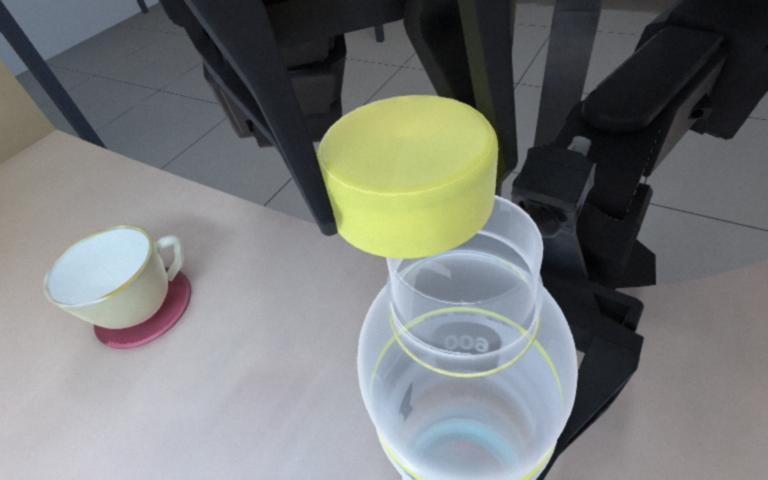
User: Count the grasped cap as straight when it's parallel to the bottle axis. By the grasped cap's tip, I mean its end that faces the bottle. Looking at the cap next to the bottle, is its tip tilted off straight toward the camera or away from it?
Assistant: Its tip is tilted off toward the camera.
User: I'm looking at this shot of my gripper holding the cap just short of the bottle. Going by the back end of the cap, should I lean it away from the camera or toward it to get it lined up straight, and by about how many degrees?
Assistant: Toward the camera, 2°
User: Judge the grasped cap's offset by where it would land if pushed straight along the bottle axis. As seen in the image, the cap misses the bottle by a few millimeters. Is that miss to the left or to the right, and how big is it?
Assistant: To the left, 12.0 mm
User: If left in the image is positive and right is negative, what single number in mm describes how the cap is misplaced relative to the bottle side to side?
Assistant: +12.0 mm
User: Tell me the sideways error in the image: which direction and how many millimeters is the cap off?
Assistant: Left, 12.0 mm
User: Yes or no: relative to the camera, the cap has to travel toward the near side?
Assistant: Yes
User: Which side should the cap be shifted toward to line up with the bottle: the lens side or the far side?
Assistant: the lens side
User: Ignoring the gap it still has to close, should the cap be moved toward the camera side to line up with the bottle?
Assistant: Yes
